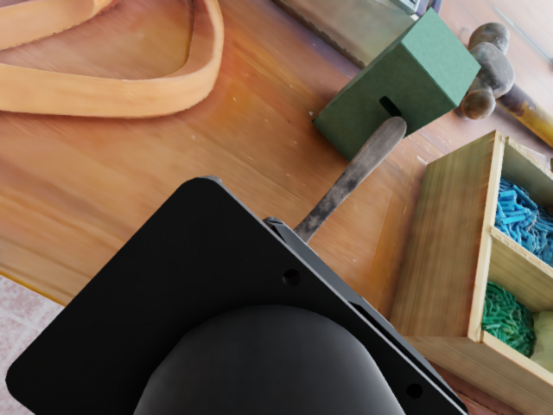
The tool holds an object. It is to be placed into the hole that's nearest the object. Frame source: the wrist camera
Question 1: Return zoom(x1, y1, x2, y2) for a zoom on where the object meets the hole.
zoom(330, 60, 450, 180)
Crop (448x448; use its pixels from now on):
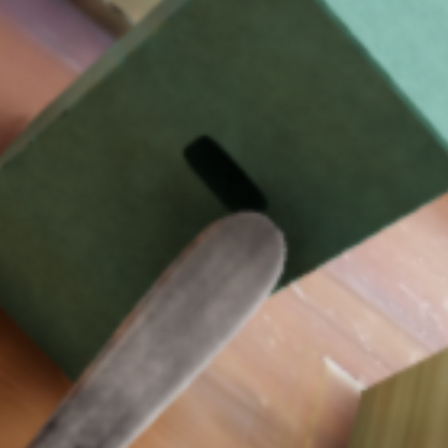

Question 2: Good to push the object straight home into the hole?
No. Tilt the object's tail end 5.0° right and 19.2° towards the camera, pivoting on its leading end. Shift the object 9 mm left. Then push it straight in.

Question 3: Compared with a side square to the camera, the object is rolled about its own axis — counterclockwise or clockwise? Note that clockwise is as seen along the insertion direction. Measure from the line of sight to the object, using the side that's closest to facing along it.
clockwise

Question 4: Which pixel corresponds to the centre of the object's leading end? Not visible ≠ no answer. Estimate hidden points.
(267, 226)

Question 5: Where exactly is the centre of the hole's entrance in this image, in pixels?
(225, 178)

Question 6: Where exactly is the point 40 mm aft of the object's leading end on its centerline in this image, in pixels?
(98, 418)

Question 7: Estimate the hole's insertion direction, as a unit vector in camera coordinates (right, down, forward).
[0.55, -0.67, 0.50]

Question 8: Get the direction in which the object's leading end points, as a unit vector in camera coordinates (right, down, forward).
[0.66, -0.73, 0.18]

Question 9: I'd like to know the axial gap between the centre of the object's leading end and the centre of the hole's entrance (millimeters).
3 mm

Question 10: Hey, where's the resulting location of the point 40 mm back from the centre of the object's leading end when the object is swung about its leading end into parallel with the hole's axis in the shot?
(151, 391)

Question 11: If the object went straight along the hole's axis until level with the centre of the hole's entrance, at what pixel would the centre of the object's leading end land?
(275, 214)

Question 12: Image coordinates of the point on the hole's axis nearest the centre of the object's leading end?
(216, 190)
